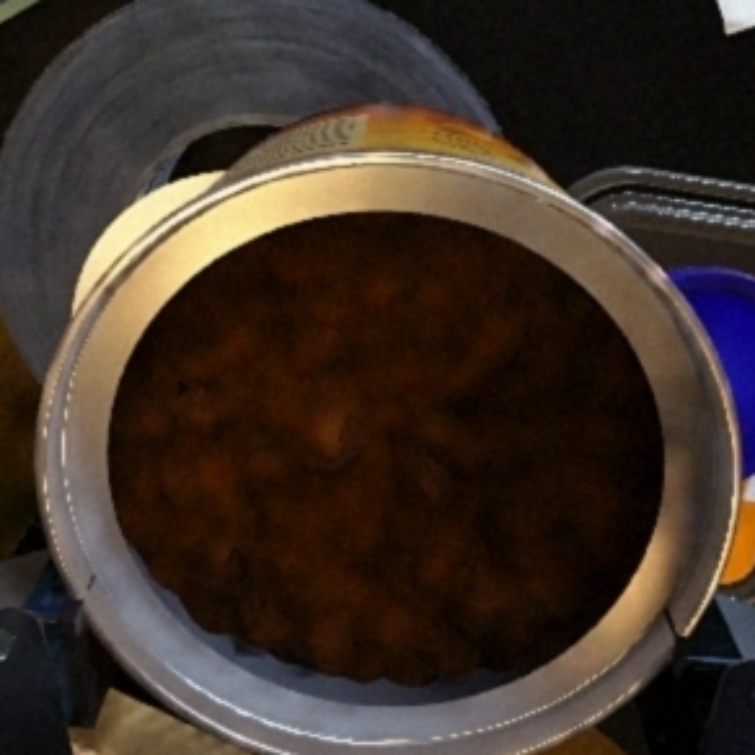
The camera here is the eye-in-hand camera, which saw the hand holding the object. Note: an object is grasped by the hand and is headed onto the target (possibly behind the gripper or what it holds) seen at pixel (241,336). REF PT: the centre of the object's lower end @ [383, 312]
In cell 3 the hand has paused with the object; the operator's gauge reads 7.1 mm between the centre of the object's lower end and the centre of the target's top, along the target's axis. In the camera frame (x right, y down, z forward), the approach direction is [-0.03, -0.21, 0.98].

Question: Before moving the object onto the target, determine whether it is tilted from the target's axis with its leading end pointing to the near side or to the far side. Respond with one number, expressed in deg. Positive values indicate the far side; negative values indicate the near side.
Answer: -1
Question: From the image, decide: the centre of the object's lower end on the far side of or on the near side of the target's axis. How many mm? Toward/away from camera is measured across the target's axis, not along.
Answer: near side, 10.1 mm
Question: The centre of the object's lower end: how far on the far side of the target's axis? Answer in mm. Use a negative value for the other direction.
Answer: -10.1
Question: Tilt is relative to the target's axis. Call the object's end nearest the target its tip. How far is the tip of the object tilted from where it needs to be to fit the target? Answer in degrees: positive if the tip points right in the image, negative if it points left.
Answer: +4°
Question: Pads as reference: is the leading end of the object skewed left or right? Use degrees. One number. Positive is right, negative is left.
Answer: -1
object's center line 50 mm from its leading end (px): [381, 449]
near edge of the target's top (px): [249, 170]
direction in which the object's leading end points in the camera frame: [0.05, -0.23, 0.97]
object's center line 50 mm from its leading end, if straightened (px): [408, 444]
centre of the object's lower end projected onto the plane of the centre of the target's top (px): [380, 300]
